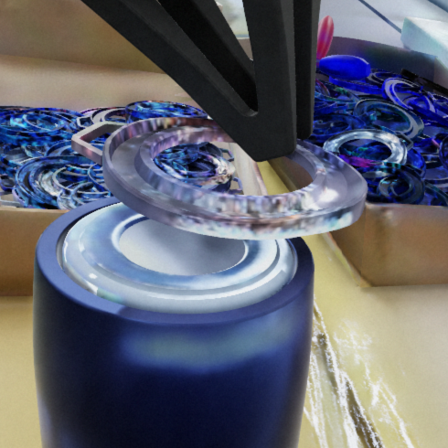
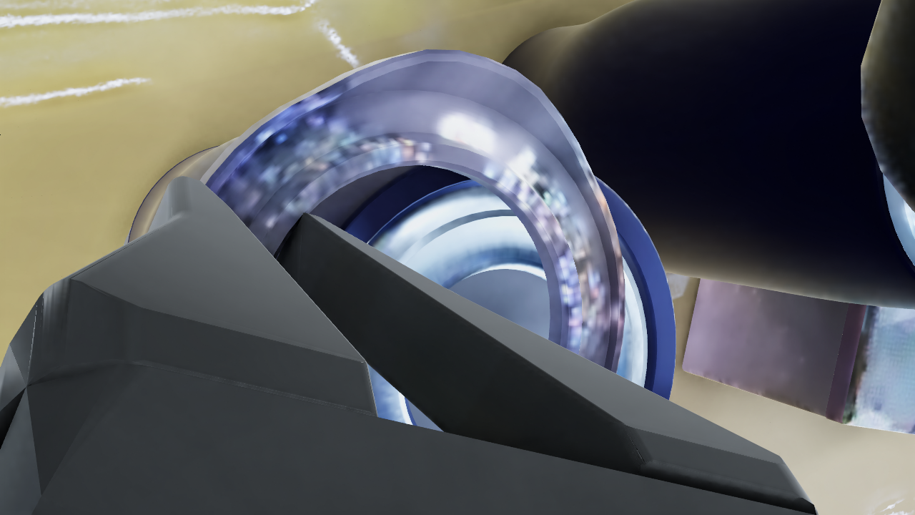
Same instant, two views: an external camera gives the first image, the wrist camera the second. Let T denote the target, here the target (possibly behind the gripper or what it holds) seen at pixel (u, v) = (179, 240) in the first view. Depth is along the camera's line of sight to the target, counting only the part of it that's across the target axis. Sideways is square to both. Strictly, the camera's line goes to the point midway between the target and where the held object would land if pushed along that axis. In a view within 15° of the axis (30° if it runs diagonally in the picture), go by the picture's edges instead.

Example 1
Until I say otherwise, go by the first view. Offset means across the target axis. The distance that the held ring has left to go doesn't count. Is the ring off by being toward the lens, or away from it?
Away from the lens, 21 mm.

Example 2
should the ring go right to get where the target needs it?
no
